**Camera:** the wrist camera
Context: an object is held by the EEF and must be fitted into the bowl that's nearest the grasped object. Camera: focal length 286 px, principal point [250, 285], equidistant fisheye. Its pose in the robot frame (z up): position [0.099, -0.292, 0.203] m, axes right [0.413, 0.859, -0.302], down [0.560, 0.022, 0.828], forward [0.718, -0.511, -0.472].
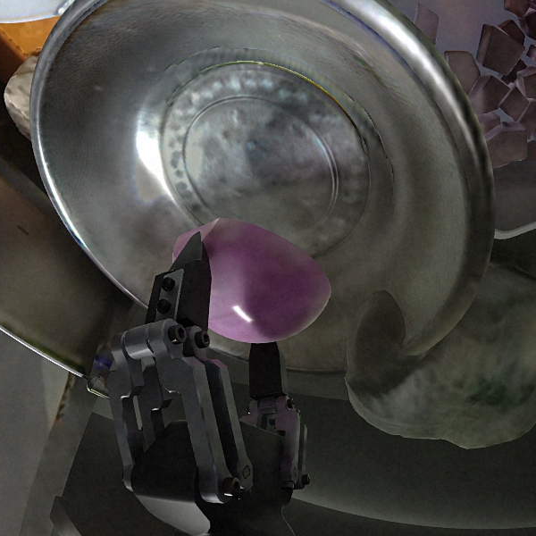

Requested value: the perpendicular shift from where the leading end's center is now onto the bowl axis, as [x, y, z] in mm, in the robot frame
[-15.2, -39.8, 0.0]
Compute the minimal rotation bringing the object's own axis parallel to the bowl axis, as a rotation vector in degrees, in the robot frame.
[-8, 0, 0]
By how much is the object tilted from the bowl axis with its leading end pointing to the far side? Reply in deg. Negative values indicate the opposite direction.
-6
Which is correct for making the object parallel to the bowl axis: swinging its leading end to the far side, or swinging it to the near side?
far side
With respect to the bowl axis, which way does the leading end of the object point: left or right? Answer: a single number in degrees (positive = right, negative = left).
+6
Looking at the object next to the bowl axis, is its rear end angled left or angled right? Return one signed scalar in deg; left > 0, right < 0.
+6
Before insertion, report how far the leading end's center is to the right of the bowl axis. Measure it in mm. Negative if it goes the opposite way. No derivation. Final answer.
+39.0
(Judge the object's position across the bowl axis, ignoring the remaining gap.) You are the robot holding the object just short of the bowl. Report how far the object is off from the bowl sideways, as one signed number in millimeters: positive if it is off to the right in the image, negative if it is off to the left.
+39.0 mm
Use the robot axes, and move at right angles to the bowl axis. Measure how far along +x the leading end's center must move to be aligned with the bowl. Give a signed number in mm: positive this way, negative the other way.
-15.2
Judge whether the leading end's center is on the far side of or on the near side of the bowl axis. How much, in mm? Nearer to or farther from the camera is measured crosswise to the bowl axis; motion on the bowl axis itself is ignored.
near side, 17.1 mm
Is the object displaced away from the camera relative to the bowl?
No
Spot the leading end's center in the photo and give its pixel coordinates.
[250, 271]
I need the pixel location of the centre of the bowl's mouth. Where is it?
[203, 222]
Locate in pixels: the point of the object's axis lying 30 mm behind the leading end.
[226, 317]
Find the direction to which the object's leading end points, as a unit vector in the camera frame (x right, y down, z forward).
[0.42, -0.82, 0.39]
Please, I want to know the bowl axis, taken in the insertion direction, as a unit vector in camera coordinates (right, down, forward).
[0.30, -0.83, 0.47]
